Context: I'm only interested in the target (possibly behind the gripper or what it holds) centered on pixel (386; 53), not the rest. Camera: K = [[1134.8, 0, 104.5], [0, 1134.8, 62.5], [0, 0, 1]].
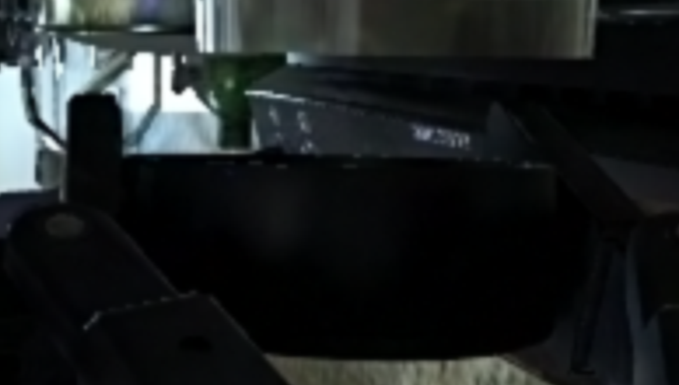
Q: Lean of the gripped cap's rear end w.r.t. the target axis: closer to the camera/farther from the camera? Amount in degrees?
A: Closer, 4°
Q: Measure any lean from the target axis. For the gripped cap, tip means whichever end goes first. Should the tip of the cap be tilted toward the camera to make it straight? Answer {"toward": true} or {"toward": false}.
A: {"toward": true}
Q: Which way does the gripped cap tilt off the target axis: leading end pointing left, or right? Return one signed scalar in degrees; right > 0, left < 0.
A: -1
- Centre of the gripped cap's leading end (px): [327, 159]
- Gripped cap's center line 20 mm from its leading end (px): [326, 315]
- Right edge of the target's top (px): [590, 57]
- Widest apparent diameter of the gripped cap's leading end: 438 px
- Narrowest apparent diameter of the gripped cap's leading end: 12 px
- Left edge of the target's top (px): [196, 50]
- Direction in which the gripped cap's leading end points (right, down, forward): [0.02, -1.00, 0.05]
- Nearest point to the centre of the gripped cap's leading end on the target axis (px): [384, 161]
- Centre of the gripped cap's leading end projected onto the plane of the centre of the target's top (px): [329, 52]
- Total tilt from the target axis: 4°
